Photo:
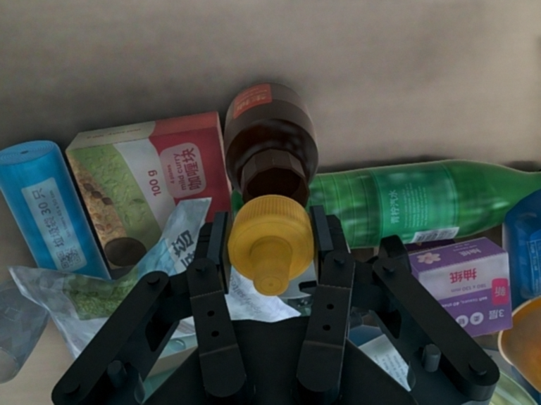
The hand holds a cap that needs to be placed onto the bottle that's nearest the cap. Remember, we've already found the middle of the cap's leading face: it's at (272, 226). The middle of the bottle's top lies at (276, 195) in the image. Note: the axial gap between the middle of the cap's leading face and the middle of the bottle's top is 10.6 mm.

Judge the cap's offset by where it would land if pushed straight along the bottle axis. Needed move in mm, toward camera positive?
11.0 mm
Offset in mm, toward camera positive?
-11.0 mm
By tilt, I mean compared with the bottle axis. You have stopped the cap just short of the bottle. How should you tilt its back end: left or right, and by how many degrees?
Right, 4°
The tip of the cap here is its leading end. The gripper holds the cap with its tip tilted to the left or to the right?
The tip is tilted to the right.
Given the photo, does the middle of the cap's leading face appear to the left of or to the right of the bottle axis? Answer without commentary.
Left
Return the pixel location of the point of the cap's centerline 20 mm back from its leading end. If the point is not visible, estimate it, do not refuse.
(272, 250)
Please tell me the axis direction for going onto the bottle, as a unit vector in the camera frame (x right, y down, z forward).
[-0.09, -0.52, 0.85]
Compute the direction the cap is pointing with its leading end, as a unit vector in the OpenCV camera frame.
[-0.02, -0.53, 0.85]
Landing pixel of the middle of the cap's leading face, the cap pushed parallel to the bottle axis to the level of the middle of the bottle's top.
(270, 214)
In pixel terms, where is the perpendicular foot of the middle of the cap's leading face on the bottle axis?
(278, 206)
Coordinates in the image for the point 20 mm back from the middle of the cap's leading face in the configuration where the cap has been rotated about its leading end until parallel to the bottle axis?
(276, 250)
